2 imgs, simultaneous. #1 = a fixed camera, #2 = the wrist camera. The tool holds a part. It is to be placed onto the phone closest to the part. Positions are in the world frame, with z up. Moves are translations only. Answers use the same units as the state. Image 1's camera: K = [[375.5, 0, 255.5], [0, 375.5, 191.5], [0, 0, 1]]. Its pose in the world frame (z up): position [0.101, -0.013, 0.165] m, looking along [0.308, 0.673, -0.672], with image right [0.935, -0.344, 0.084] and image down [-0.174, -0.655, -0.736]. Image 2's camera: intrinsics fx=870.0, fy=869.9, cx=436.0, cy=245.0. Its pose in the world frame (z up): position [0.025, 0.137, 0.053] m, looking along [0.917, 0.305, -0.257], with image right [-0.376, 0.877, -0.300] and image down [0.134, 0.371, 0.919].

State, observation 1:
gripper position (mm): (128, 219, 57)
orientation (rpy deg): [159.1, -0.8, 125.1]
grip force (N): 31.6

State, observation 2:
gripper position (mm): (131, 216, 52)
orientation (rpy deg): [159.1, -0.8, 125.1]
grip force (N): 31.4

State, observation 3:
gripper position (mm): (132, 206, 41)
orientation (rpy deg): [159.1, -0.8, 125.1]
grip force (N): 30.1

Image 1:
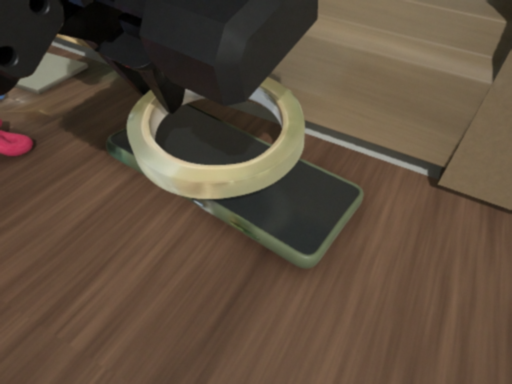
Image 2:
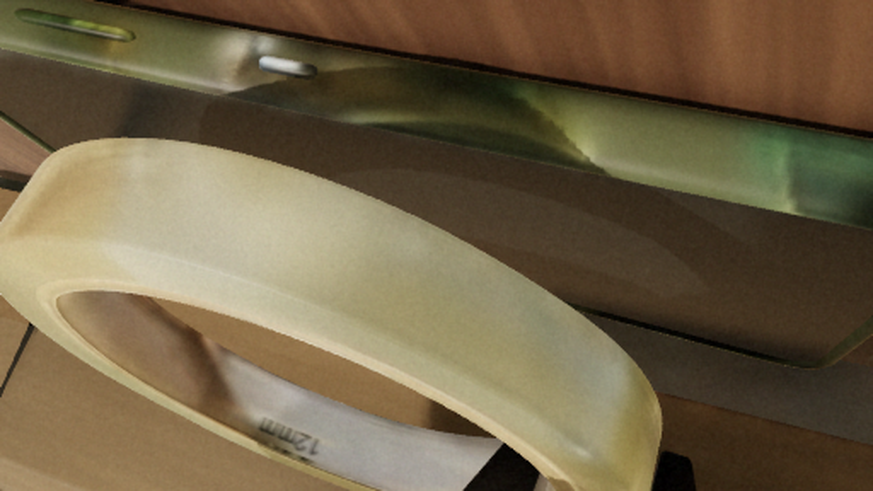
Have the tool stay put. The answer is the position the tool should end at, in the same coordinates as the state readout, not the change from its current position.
(132, 206, 41)

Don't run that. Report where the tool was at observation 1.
(128, 219, 57)

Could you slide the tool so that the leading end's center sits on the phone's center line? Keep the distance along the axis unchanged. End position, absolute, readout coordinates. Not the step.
(141, 207, 41)
